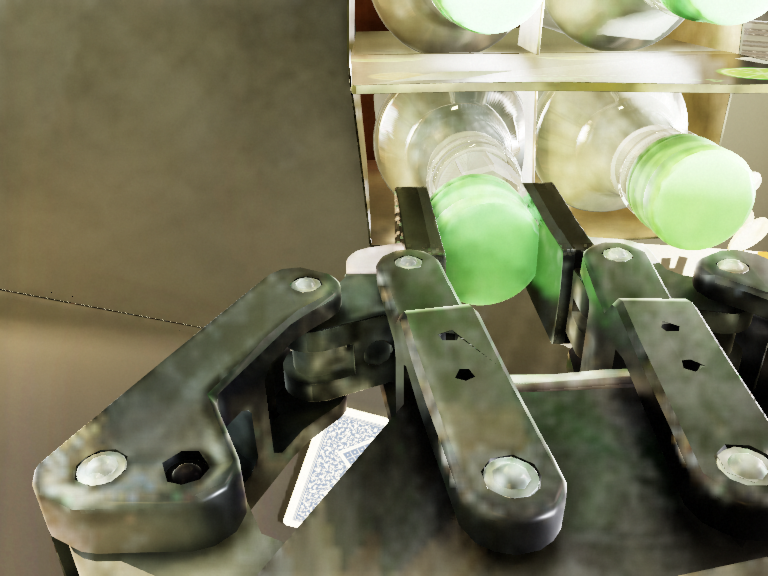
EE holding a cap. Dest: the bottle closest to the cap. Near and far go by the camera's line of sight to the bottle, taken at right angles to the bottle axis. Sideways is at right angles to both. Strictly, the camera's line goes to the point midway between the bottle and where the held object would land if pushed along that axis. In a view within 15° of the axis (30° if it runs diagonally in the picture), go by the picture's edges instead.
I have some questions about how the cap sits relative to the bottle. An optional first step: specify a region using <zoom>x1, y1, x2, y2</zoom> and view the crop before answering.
<zoom>350, 140, 550, 340</zoom>
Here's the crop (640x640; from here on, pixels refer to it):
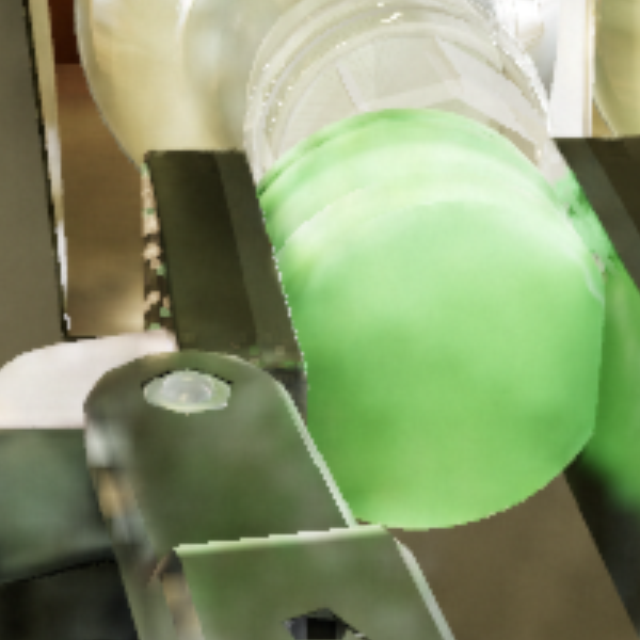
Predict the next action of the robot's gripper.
Swing the cap's back end 5° toward the viewer, pivoting on its leading end. Shift the cap 5 mm to the right and 1 mm toward the viewer. Then guide it straight on.
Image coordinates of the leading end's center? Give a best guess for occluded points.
[392, 267]
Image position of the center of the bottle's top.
[436, 212]
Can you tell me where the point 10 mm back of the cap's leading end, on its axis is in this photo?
[417, 325]
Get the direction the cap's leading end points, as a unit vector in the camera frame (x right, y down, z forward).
[-0.06, -0.49, 0.87]
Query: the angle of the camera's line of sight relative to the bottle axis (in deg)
20
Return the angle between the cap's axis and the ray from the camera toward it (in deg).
26
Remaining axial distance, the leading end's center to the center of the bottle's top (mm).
3 mm
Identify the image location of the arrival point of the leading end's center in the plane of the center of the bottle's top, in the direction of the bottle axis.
[387, 254]
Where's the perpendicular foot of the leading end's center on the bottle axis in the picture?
[442, 223]
